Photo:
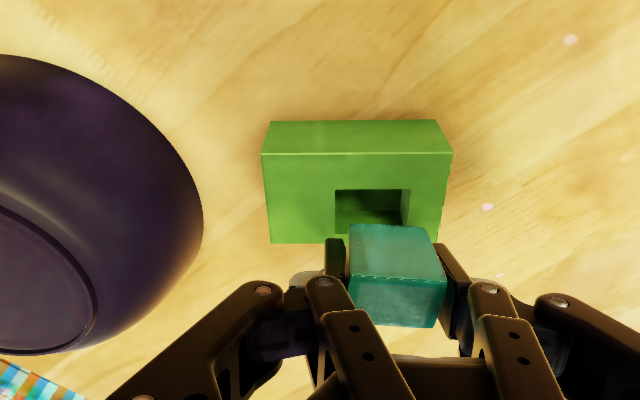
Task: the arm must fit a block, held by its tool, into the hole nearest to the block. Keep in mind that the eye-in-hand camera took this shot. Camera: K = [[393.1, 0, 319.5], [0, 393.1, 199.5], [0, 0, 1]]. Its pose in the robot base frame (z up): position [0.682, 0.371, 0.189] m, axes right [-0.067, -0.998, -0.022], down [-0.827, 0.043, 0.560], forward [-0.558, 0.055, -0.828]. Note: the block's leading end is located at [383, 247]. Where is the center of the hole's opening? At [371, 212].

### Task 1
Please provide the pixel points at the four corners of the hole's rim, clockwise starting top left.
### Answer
[334, 189], [411, 188], [405, 234], [334, 234]
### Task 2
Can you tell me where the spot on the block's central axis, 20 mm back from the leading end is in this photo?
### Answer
[388, 279]
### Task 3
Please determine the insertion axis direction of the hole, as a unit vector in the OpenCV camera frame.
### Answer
[0.02, -0.56, 0.83]
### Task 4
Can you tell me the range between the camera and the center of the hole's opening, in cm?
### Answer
18.9 cm
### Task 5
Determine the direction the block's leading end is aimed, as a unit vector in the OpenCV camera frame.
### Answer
[0.03, -0.50, 0.87]
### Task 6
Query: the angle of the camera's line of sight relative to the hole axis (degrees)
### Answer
36
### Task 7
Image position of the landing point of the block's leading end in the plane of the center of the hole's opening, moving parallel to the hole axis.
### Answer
[377, 215]
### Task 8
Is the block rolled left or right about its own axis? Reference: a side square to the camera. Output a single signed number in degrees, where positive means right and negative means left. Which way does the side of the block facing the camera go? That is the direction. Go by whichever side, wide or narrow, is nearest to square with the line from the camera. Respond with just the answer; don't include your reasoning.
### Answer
16
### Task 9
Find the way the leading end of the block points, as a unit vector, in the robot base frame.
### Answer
[-0.08, -0.01, -1.00]
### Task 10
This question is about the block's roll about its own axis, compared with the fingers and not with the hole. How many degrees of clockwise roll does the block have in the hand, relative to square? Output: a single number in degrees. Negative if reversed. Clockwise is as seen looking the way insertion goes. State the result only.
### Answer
2
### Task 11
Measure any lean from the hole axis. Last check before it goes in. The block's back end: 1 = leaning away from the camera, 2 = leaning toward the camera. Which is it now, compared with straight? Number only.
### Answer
2
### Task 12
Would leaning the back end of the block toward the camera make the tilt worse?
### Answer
Yes
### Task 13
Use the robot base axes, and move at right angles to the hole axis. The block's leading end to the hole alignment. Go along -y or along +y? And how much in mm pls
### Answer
3.1 mm +y
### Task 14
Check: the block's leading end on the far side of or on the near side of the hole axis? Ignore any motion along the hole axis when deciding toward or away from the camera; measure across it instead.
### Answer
Far side
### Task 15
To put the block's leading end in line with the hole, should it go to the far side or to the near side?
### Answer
Near side
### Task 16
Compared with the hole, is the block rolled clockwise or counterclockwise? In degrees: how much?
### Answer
5° clockwise
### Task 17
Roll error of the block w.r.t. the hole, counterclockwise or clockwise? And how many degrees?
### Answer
5° clockwise
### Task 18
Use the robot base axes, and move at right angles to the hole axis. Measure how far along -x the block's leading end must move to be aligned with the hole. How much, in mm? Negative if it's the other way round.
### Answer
-1.7
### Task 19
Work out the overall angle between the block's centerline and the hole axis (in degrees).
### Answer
4
